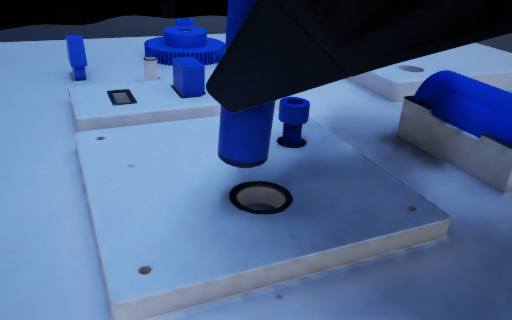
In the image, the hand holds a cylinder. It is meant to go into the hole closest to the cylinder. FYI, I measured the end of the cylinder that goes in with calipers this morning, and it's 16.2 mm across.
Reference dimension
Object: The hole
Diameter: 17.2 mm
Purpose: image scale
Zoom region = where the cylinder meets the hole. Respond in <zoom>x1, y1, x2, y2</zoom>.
<zoom>160, 60, 330, 230</zoom>
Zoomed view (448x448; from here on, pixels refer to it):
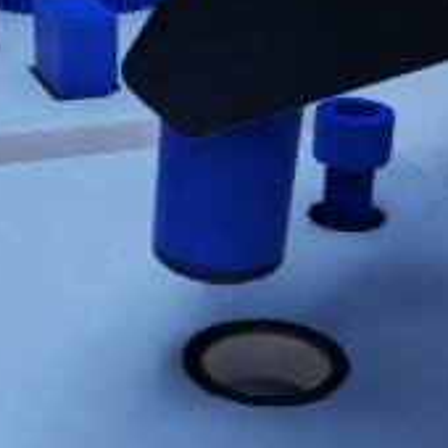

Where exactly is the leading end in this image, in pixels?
(217, 252)

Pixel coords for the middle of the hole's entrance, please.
(266, 360)

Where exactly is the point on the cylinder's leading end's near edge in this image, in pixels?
(214, 286)

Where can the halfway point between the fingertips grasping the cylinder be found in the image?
(176, 84)

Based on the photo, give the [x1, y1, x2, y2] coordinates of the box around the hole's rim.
[201, 328, 331, 396]

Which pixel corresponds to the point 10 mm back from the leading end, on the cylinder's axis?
(225, 178)

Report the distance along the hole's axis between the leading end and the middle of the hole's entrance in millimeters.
17.4 mm

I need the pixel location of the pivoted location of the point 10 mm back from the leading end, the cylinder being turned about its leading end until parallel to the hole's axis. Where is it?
(220, 176)

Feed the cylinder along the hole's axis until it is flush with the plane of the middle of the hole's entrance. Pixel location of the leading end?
(213, 373)

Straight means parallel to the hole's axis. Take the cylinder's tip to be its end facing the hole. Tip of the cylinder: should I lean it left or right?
Right.

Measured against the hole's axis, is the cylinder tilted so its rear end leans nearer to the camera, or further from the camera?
nearer

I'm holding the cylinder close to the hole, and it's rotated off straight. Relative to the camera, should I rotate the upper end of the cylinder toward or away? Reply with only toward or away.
away

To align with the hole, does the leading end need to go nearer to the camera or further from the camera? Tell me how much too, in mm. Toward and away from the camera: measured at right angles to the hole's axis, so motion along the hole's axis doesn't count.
further, 4.0 mm

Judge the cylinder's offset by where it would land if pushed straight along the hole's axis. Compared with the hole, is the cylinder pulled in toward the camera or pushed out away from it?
Pulled in
